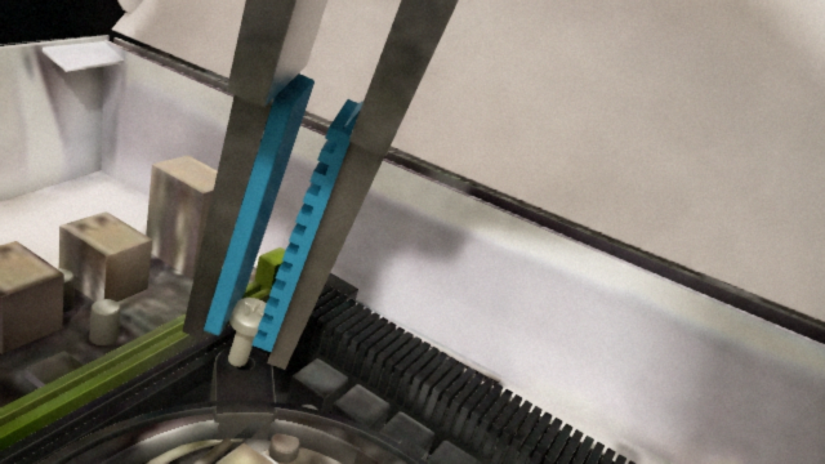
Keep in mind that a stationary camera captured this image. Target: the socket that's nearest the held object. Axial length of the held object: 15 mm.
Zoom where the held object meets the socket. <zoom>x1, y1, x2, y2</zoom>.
<zoom>180, 270, 310, 400</zoom>
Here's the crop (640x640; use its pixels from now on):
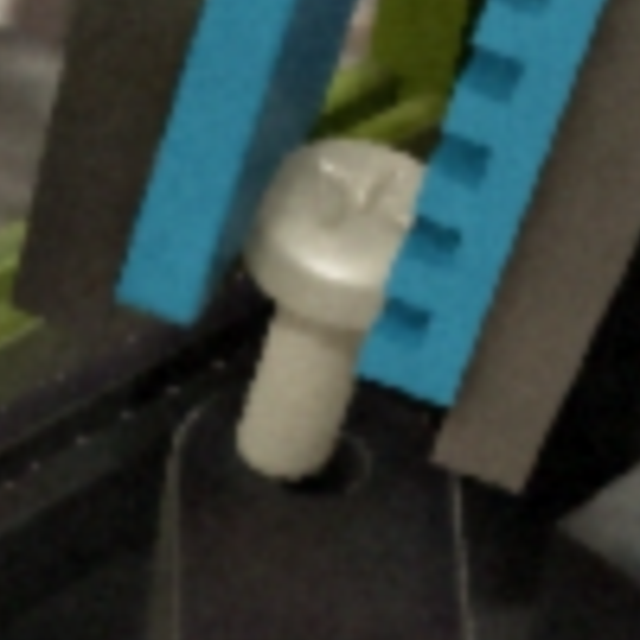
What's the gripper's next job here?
Tilt the held object's top 5.4° to the left and 8.5° away from the viewer, pivoting on its bottom. Move the held object 1 mm to the right and 1 mm away from the viewer. Then guide it straight in.
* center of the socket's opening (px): [315, 458]
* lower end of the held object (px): [282, 448]
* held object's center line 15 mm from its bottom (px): [361, 204]
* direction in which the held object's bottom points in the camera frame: [-0.35, 0.76, 0.55]
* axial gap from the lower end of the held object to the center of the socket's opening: 1 mm
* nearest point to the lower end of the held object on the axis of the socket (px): [320, 432]
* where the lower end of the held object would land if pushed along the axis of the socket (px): [278, 474]
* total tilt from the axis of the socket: 10.0°
